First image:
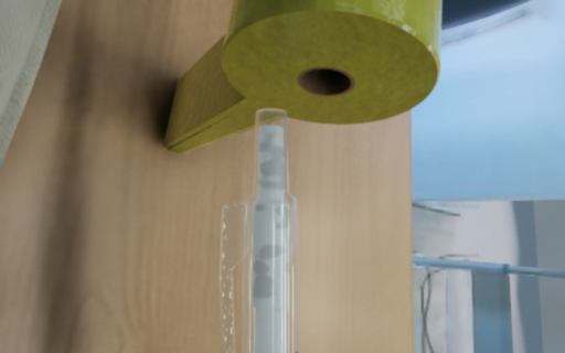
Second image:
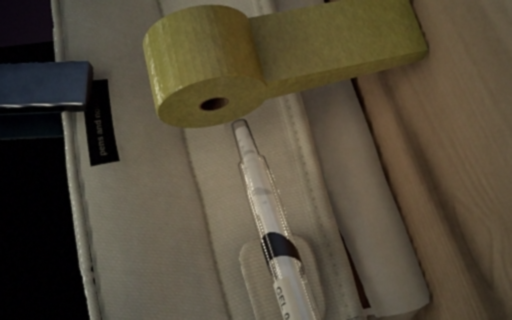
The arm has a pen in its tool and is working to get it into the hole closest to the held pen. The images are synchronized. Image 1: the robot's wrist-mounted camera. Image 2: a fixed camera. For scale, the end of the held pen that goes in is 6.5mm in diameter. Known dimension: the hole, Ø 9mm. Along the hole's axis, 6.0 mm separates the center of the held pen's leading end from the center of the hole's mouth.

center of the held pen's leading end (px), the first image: (271, 110)
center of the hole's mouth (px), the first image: (325, 82)
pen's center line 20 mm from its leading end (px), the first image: (271, 221)
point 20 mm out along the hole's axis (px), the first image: (313, 189)
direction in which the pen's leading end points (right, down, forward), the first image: [0.00, -1.00, 0.09]
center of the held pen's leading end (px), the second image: (238, 123)
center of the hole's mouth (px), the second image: (213, 104)
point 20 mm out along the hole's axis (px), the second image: (227, 159)
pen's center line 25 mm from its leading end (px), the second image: (259, 185)
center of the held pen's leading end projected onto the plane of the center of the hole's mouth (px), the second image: (234, 107)
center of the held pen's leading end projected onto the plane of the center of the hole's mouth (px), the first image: (275, 81)
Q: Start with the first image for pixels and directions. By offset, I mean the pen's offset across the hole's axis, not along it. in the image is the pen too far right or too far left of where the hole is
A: too far left
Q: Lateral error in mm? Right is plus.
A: -9.1 mm
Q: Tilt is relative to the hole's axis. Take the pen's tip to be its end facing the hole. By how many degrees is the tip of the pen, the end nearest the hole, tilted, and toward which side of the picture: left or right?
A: 8° to the left
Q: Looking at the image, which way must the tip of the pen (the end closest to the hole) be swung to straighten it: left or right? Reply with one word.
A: right
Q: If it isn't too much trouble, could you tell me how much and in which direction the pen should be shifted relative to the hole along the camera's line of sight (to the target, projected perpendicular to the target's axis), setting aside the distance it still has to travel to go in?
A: 1.8 mm toward the camera
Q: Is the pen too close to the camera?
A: No.
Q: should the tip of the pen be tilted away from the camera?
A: yes
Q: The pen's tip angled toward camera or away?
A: toward
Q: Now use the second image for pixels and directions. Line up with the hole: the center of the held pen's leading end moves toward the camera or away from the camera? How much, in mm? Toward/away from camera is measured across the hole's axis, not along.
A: toward, 6.4 mm
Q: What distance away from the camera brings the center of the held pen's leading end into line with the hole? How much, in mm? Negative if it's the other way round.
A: -6.4
